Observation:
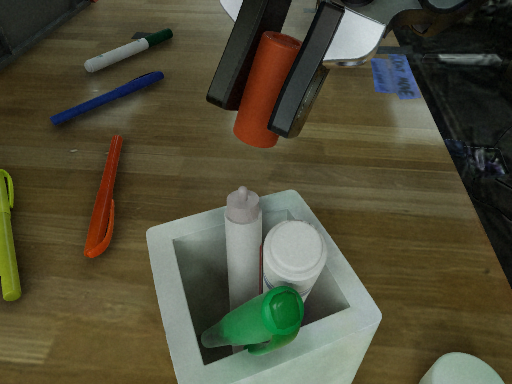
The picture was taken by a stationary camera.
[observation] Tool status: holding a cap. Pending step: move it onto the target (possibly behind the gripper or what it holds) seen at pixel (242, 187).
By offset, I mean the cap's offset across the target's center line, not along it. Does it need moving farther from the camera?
No.
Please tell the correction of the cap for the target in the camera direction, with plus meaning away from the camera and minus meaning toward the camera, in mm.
-8.1 mm
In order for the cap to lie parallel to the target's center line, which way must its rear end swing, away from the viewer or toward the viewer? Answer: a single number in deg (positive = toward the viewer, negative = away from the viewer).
7
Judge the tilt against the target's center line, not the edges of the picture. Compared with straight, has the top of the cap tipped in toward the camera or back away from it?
It has tipped 7 degrees back away from the camera.
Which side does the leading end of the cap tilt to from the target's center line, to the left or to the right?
left
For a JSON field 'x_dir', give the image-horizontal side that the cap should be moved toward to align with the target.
left
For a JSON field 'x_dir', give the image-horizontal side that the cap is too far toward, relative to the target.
right
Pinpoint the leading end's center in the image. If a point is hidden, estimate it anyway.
[254, 135]
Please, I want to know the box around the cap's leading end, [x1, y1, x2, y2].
[232, 123, 276, 148]
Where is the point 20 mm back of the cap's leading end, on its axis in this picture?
[273, 81]
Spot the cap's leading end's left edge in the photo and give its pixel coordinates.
[232, 130]
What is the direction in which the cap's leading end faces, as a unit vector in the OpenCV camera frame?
[-0.29, 0.77, 0.57]
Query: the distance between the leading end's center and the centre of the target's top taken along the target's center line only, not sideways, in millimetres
16.8 mm
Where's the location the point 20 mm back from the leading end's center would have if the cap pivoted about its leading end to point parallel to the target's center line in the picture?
[254, 81]
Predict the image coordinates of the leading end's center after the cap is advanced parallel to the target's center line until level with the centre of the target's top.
[254, 172]
